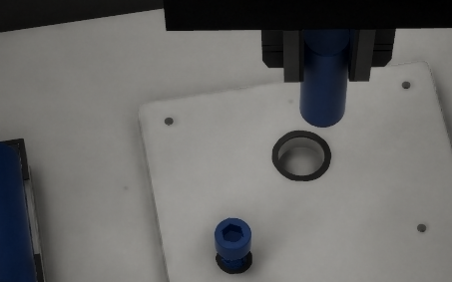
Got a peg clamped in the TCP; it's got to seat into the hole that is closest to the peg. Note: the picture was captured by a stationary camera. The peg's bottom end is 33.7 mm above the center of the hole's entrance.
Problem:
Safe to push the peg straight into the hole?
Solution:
Not yet. Swing the peg's rear end 4.0° farther from the camera, pivoting on its lower end. Move the peg 6.7 mm left. Then slide it straight in.
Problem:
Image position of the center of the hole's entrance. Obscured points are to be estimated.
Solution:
[301, 155]
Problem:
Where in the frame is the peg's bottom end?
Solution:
[322, 108]
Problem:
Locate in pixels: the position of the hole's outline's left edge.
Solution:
[277, 154]
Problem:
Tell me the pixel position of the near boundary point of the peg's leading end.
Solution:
[321, 128]
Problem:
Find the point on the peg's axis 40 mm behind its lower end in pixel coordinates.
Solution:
[326, 51]
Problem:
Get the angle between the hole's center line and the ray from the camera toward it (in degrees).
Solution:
31.0°
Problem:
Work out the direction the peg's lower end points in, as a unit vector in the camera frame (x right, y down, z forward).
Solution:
[0.00, 0.44, 0.90]
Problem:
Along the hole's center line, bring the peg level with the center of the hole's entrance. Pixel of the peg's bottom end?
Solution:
[319, 157]
